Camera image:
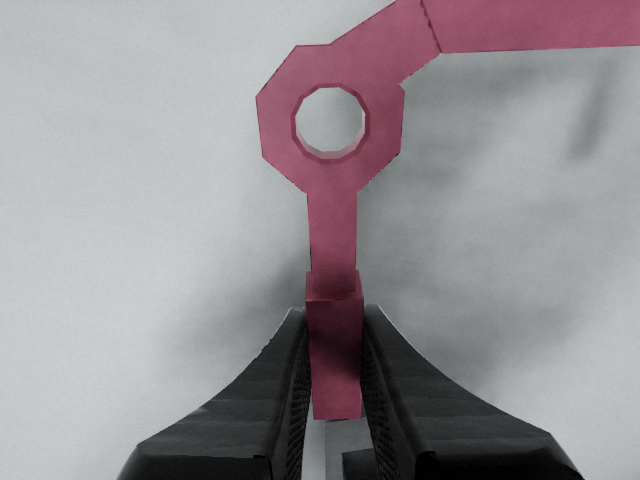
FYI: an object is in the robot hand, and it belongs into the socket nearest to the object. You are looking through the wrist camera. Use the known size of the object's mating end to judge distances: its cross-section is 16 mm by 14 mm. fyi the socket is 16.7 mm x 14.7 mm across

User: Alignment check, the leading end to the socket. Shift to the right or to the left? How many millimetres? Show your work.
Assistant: Leading end at [336, 401], socket at [364, 464]
Gap along the axis ≈ 27.5 mm
Pushed straight in, it lands at [348, 466]
Its miss has a component of 16.2 px to the left
Scale that way ≈ 2.69 px/mm
Offset = 16.2 / 2.69 = 6.0 mm
Answer: Right, 6.0 mm

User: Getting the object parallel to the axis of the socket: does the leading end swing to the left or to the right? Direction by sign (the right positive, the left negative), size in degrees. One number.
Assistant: 7

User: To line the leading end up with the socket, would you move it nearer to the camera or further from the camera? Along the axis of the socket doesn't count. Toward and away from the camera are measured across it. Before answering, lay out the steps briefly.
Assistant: Leading end at [336, 401], socket at [364, 464]
Gap along the axis ≈ 27.5 mm
Pushed straight in, it lands at [348, 466]
Its miss has a component of 1.8 px further from the camera
Scale that way ≈ 2.2 px/mm
Offset = 1.8 / 2.2 = 0.8 mm
Answer: Nearer

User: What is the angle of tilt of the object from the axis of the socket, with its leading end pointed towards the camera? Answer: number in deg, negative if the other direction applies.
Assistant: -18
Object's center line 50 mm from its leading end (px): [333, 289]
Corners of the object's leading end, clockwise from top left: [313, 385], [356, 384], [360, 419], [313, 420]
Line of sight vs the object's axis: 36 degrees
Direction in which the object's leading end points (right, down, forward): [0.04, 0.87, 0.50]
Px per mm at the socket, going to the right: 2.7
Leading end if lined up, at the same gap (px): [353, 399]
